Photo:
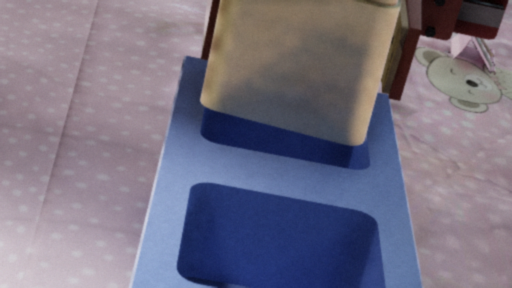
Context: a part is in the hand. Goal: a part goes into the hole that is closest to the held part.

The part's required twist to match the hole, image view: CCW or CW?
CCW
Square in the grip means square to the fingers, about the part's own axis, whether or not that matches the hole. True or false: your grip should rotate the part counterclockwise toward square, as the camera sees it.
True
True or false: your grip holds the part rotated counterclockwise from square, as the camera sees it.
False
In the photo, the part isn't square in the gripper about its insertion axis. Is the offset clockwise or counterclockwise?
Clockwise
